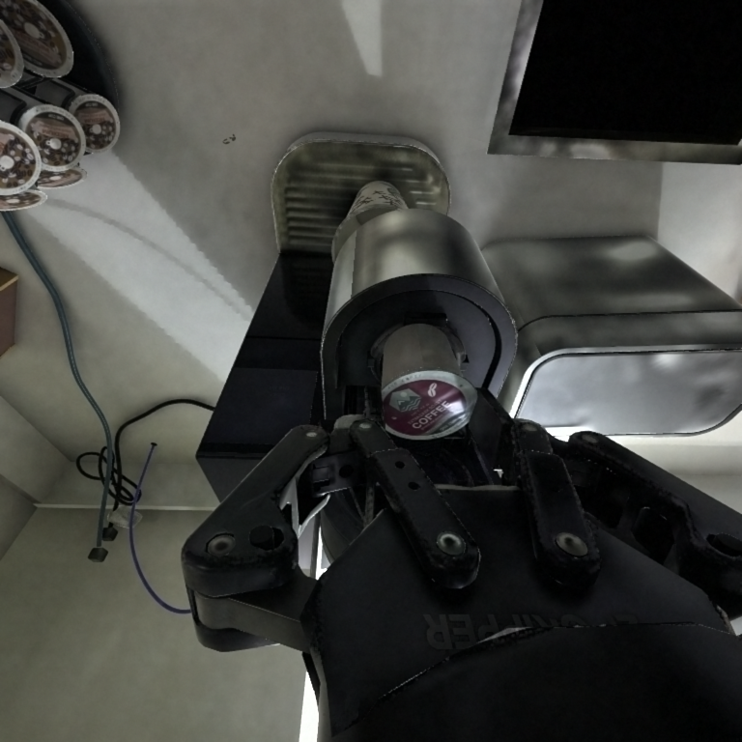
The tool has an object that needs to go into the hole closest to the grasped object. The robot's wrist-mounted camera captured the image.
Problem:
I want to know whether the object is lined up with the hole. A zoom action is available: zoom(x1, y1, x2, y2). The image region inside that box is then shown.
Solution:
zoom(310, 240, 500, 430)
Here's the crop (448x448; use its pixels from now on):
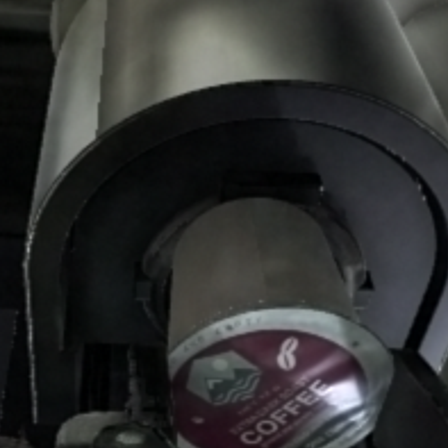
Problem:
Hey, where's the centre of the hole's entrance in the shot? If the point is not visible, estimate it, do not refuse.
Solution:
(253, 296)
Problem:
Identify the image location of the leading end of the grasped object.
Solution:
(249, 259)
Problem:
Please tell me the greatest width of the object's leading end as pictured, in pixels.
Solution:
154 px
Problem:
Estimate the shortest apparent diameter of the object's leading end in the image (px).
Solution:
117 px
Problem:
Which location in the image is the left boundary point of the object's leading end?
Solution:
(174, 270)
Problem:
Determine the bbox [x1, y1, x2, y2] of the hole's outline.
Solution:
[165, 226, 343, 355]
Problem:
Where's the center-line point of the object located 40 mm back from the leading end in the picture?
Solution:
(269, 380)
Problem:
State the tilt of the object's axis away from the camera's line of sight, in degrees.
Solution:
40°
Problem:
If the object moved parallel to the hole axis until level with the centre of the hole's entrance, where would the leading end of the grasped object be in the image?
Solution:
(249, 255)
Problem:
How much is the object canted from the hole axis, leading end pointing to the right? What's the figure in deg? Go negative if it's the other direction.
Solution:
-1
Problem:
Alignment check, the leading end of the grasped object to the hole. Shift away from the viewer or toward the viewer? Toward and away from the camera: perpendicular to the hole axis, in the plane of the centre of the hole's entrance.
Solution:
away
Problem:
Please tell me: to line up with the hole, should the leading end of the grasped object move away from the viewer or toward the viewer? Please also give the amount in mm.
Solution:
away, 14.1 mm
